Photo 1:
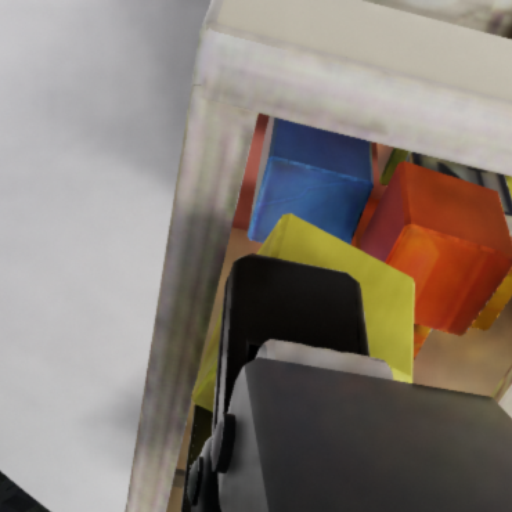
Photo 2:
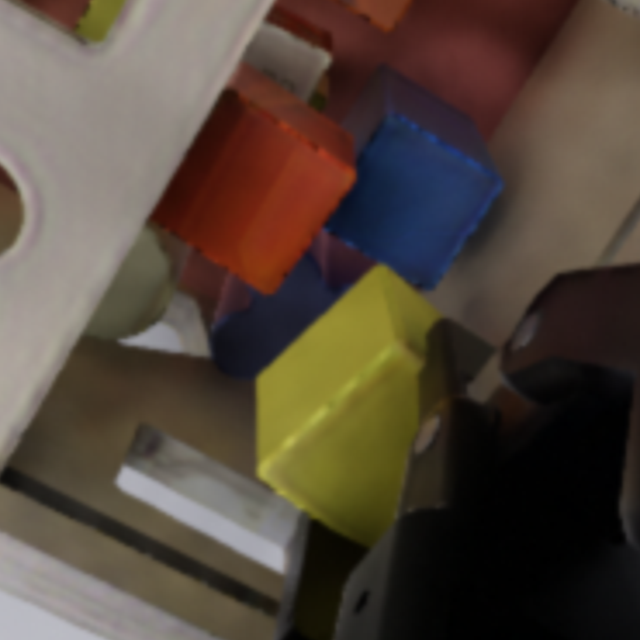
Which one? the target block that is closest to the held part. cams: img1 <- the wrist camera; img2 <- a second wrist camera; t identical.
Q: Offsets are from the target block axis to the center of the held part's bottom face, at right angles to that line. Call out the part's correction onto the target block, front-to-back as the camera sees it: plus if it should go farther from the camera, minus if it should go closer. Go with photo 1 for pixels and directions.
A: +16 mm
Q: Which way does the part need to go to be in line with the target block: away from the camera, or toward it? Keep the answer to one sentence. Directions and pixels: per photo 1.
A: It needs to go away from the camera.
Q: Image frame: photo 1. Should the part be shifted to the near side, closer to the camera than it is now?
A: No
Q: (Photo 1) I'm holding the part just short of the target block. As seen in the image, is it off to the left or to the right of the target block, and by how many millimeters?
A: To the right, 3 mm
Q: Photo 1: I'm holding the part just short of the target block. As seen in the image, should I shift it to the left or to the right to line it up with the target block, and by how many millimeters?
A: To the left, 3 mm
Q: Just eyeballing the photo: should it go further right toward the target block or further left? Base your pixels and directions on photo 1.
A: It should go further left.
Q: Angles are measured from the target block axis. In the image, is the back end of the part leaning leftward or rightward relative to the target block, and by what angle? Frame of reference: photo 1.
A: Leftward, 5°
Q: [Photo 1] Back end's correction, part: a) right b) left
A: a
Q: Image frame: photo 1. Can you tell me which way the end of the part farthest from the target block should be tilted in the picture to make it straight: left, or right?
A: Right
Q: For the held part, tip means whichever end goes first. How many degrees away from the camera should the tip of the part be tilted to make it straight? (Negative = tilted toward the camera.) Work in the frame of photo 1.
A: -2°
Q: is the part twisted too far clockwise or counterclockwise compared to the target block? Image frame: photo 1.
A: clockwise
